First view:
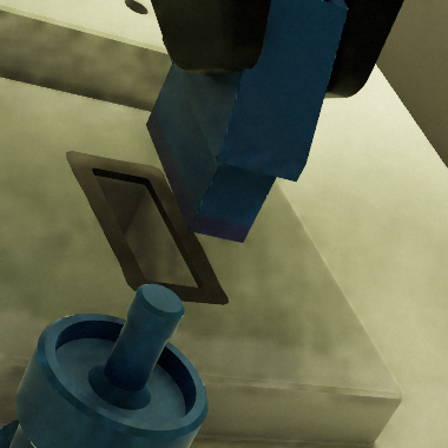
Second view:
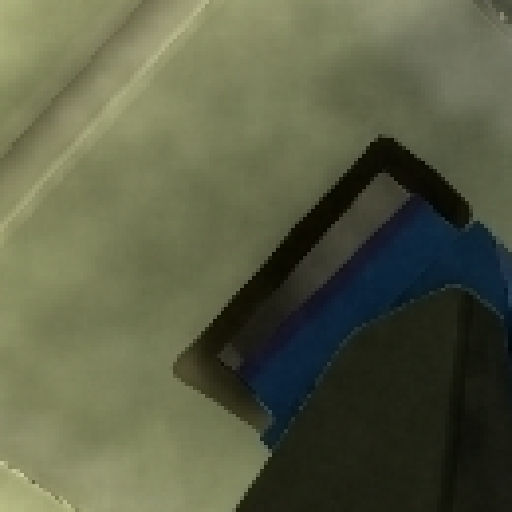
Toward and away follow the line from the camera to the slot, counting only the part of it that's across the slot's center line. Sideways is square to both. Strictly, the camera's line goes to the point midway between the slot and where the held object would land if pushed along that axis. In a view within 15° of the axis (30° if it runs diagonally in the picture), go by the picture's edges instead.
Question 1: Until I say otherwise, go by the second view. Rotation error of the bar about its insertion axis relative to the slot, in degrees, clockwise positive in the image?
+5
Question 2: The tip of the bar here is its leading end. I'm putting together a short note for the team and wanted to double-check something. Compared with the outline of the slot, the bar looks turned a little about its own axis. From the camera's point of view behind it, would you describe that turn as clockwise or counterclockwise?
Clockwise
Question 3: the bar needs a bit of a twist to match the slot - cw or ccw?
ccw
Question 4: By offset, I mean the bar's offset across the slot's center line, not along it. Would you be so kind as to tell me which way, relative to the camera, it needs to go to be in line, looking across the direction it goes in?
Away from the camera
